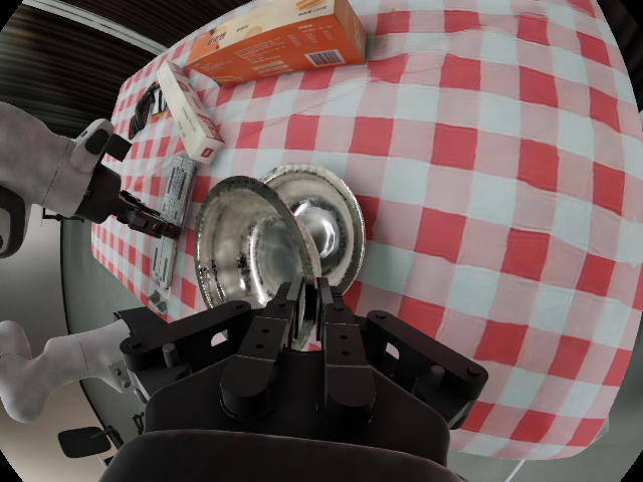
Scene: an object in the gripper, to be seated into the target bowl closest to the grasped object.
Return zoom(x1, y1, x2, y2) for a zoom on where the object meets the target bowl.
zoom(170, 70, 490, 390)
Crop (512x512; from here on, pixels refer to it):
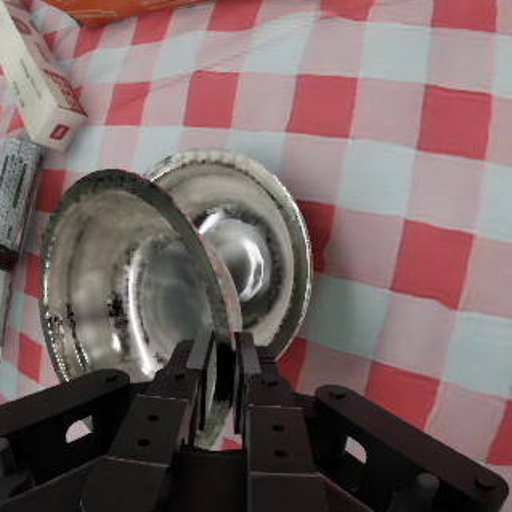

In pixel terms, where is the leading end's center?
[179, 308]

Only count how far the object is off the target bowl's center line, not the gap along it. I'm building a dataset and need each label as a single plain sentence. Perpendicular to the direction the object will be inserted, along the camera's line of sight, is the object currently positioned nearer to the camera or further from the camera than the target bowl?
It is positioned nearer to the camera.

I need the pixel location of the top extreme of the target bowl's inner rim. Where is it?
[186, 160]

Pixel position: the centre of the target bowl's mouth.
[192, 268]

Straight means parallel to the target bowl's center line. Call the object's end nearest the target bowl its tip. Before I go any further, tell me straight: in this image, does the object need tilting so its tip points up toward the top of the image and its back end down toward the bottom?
No

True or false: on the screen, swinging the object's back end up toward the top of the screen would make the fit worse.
False

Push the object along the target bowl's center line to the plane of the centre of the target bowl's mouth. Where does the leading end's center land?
[199, 306]

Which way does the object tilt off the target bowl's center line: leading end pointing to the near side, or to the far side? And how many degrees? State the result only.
10° to the near side

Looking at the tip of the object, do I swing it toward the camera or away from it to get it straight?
Away

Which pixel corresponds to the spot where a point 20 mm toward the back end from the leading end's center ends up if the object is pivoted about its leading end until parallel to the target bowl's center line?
[154, 312]

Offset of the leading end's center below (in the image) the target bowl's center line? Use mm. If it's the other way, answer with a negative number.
+21

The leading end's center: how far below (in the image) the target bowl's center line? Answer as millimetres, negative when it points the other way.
+21
